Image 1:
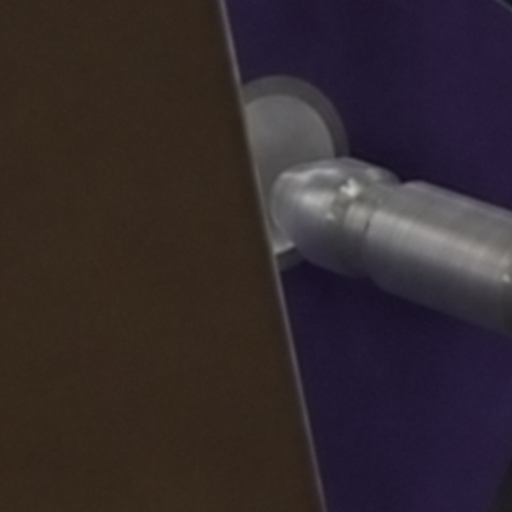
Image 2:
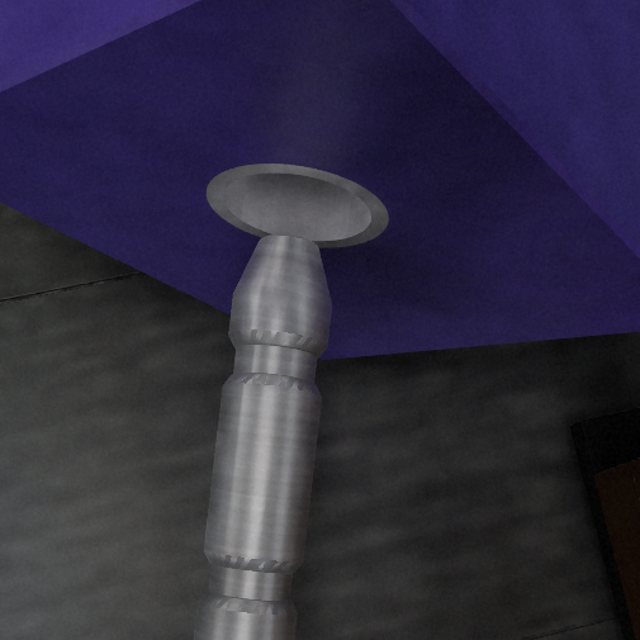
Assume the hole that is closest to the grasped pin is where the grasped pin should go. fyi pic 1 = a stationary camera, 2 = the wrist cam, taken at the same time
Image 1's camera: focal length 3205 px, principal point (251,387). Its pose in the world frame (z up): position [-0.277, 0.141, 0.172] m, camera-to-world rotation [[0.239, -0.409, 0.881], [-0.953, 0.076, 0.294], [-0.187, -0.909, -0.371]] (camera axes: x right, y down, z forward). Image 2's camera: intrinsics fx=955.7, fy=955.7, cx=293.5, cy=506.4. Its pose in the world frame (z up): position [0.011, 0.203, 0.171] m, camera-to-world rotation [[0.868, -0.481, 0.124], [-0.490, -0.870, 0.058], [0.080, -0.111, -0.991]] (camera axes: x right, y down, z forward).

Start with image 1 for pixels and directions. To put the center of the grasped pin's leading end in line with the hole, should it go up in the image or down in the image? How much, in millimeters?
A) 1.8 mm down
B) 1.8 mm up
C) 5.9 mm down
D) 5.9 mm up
B
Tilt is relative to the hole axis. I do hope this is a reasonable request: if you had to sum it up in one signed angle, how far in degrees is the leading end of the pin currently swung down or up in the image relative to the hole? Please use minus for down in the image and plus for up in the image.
+4°
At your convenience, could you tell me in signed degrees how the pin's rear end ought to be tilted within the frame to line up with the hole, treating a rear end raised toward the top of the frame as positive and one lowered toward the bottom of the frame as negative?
+4°
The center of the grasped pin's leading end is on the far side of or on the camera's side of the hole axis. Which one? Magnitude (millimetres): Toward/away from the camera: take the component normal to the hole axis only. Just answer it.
Far side, 0.7 mm
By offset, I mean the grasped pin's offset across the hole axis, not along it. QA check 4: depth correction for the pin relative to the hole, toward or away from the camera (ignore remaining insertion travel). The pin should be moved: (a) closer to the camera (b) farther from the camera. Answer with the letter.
a
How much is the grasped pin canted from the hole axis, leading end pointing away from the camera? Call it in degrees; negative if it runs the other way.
-5
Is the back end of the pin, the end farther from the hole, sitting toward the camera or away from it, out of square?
Away from it
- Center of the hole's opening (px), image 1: (272,175)
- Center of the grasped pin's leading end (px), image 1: (292,197)
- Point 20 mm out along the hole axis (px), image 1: (388,202)
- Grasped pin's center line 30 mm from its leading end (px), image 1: (486,265)
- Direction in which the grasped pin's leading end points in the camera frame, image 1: [-0.65, -0.28, 0.71]
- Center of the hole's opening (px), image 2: (297,209)
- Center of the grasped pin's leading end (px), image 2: (289,242)
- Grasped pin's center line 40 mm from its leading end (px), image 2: (251,573)
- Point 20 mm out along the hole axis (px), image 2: (272,372)
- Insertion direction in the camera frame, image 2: [0.15, -0.98, 0.12]
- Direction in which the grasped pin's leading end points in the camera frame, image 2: [0.11, -0.99, 0.01]
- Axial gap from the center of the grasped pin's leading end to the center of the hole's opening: 3.4 mm
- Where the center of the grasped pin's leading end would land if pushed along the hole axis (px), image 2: (293,215)
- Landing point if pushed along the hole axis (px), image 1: (273,192)
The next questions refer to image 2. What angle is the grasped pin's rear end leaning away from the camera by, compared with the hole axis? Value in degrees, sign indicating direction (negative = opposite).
6
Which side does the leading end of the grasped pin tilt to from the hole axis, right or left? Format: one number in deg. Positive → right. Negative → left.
-2
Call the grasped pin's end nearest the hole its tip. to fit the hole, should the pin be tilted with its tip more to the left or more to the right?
right
